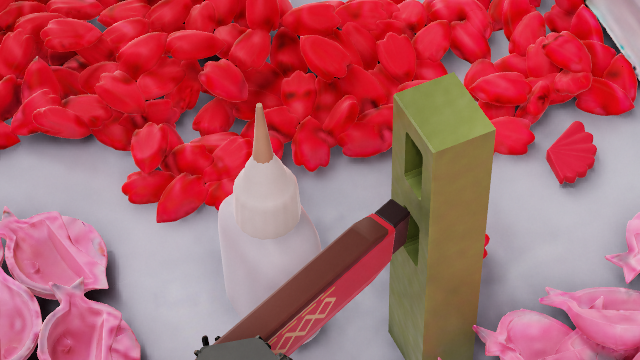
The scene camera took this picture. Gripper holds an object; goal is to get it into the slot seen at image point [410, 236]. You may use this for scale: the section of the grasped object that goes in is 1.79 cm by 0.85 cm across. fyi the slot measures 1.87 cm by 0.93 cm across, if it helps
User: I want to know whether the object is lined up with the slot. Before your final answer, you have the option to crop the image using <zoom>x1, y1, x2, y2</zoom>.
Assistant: <zoom>170, 20, 510, 360</zoom>
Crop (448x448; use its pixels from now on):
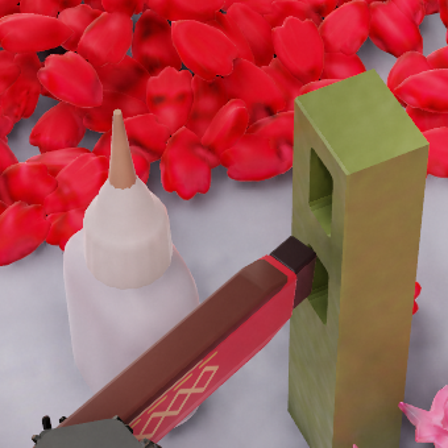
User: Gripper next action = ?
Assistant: Tilt the object's rear end 17° up in the image and 15° away from the camera, pivoting on its leading end. Roll it 2° counterclockwise, as seen from its rear end. Shift the object 5 mm down in the image and 12 mm away from the camera. Then slide it straight in.
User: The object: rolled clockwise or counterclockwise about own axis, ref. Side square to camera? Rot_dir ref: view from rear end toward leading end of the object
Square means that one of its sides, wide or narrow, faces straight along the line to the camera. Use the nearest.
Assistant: Counterclockwise
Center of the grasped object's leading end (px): x=302, y=263
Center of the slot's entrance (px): x=317, y=285
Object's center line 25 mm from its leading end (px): x=218, y=337
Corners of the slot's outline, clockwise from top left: x=307, y=240, x=329, y=273, x=326, y=328, x=305, y=296
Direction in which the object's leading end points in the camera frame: [0.67, -0.55, 0.50]
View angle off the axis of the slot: 73°
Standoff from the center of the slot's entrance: 5 mm
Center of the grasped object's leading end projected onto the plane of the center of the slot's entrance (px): x=324, y=254
